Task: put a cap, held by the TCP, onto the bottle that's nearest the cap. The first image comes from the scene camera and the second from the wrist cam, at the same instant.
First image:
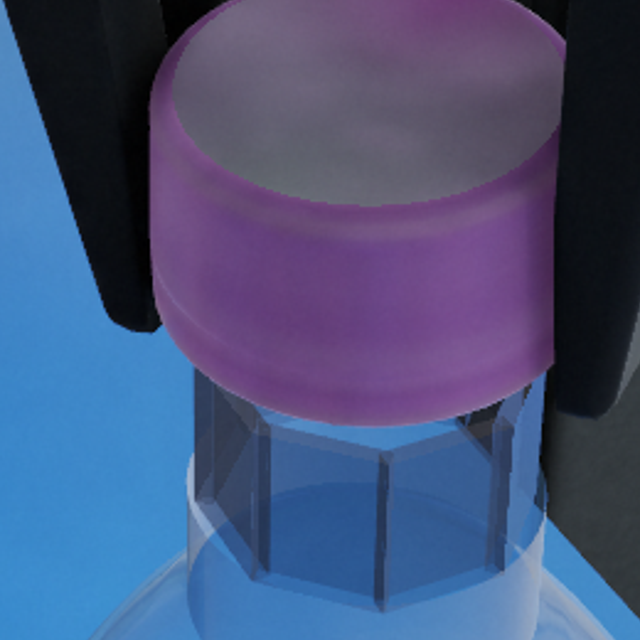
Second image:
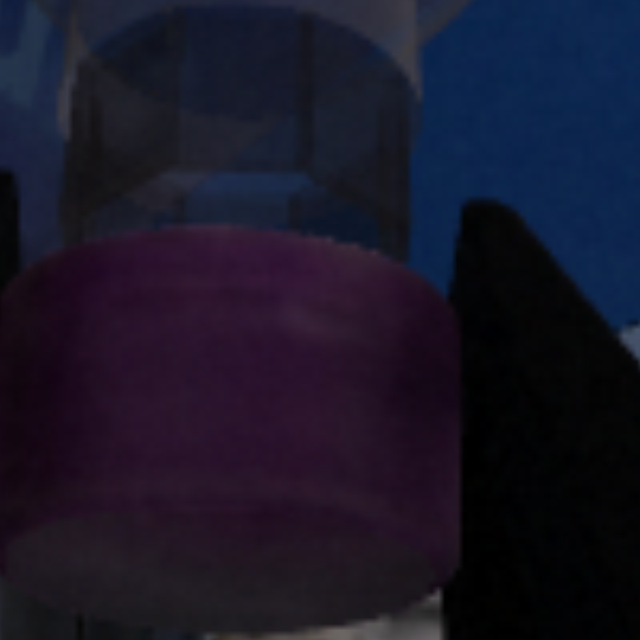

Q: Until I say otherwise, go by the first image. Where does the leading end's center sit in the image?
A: [369, 279]
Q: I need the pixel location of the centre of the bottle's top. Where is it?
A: [370, 352]
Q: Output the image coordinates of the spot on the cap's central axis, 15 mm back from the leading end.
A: [368, 106]
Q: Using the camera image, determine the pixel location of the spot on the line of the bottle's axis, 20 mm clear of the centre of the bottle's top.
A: [378, 110]
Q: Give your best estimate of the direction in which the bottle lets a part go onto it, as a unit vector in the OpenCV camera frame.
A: [0.03, 0.87, 0.50]
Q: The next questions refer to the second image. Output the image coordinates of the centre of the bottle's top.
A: [234, 260]
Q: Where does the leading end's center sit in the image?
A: [227, 332]
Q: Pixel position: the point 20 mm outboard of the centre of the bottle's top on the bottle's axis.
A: [226, 527]
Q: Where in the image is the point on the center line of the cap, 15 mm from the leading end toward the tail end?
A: [219, 548]
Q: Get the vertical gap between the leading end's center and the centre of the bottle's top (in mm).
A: 6.0 mm
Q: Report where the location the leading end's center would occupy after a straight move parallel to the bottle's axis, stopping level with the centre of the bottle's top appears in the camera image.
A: [230, 257]
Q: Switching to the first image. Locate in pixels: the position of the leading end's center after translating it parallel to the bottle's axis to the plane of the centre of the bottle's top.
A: [367, 348]
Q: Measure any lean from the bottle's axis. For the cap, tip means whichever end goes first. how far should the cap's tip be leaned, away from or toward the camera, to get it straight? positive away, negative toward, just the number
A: -5°
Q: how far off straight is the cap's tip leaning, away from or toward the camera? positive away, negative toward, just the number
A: +5°
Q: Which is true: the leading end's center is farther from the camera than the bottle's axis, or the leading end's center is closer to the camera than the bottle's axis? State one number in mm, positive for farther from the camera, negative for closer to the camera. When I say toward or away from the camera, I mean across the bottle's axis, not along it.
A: 0.4
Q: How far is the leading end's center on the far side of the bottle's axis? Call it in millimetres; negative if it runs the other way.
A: 0.4
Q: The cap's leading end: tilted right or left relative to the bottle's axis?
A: right
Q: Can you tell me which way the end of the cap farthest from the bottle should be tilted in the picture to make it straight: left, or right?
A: Right
